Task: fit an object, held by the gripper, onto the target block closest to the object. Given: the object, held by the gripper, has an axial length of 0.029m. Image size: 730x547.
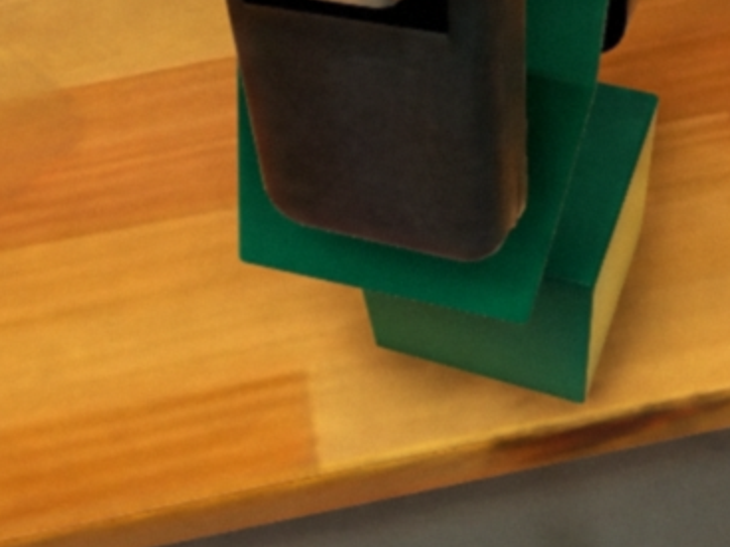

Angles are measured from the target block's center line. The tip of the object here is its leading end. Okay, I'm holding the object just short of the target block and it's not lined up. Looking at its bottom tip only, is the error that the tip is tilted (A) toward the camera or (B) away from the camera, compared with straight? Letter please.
A
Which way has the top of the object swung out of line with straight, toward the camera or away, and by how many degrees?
Away from the camera, 10°
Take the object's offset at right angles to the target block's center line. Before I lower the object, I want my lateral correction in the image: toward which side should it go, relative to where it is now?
The right.
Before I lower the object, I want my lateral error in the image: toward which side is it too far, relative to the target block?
The left.
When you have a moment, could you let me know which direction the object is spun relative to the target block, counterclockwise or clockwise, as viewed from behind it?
Counterclockwise
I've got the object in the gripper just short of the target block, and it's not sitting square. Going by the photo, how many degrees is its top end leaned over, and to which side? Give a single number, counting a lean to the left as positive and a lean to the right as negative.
-12°
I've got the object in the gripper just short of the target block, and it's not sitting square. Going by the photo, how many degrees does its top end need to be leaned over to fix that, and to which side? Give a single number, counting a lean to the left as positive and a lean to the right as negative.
12°
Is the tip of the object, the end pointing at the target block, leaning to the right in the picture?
No
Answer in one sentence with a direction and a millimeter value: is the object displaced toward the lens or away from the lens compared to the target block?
It is displaced 10.6 mm toward the lens.
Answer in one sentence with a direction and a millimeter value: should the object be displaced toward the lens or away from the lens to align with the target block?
It should be displaced 10.6 mm away from the lens.
